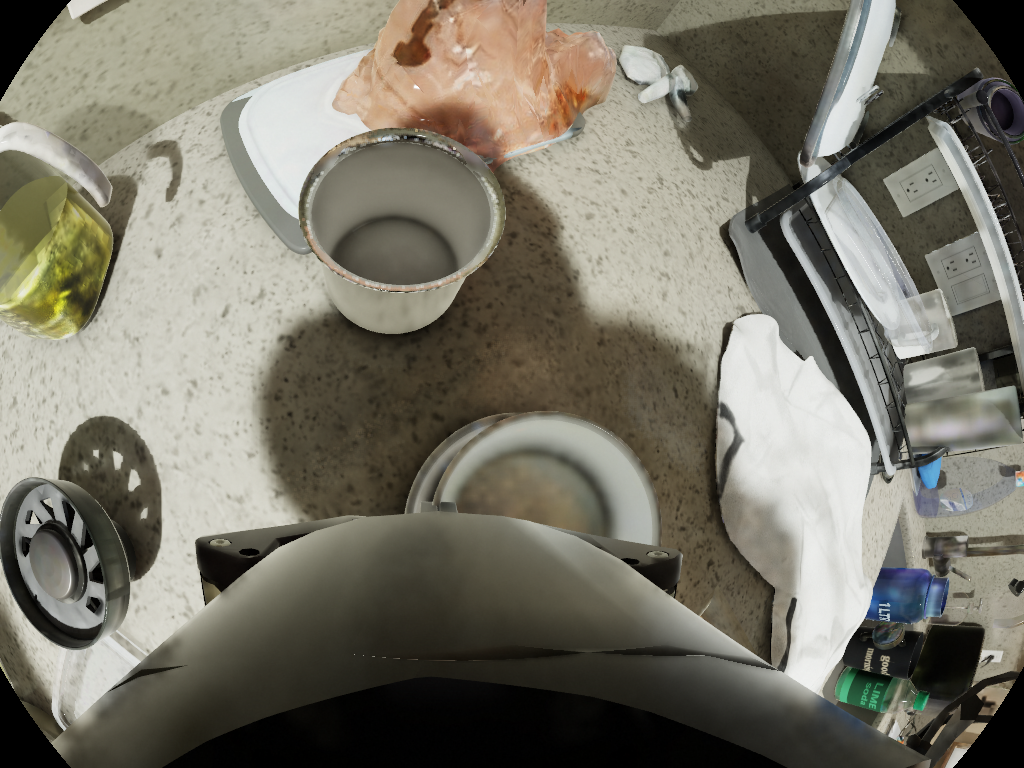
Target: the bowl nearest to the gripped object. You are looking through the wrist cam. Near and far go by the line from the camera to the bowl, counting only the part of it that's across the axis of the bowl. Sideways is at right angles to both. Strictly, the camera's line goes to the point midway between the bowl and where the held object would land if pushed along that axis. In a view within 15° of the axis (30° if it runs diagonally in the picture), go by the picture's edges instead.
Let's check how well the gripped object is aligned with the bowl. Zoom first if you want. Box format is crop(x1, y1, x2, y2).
crop(340, 310, 730, 700)
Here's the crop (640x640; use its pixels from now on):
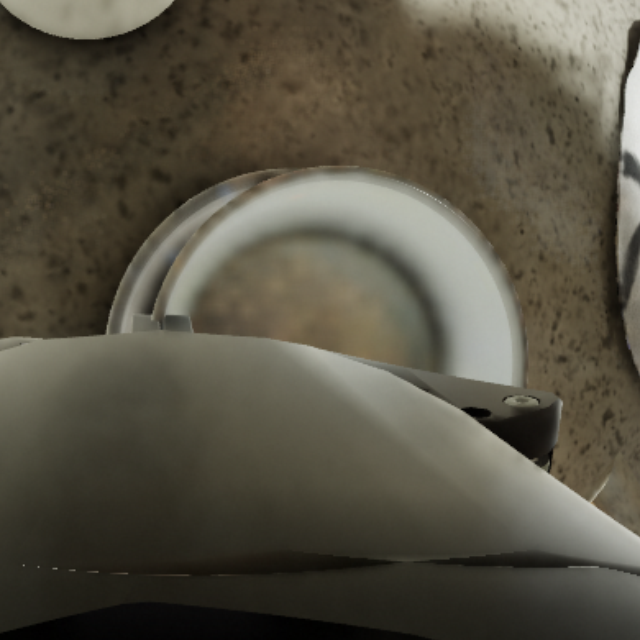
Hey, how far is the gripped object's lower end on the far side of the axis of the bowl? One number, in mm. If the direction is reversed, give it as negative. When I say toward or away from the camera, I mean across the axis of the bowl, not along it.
0
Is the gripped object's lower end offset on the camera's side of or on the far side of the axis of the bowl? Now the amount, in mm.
0 mm
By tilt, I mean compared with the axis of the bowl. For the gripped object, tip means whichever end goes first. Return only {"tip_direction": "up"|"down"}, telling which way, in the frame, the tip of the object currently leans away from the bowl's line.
{"tip_direction": "down"}
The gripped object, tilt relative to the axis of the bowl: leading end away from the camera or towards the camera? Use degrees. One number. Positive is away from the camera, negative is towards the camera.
8
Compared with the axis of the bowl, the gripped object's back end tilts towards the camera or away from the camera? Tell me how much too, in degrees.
towards, 8°
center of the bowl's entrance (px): (301, 358)
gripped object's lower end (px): (312, 363)
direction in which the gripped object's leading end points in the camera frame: [-0.24, 0.34, 0.91]
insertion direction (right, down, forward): [-0.32, 0.20, 0.92]
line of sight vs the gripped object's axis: 16°
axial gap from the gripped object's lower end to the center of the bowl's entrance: 12 mm
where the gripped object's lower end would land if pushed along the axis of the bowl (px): (300, 358)
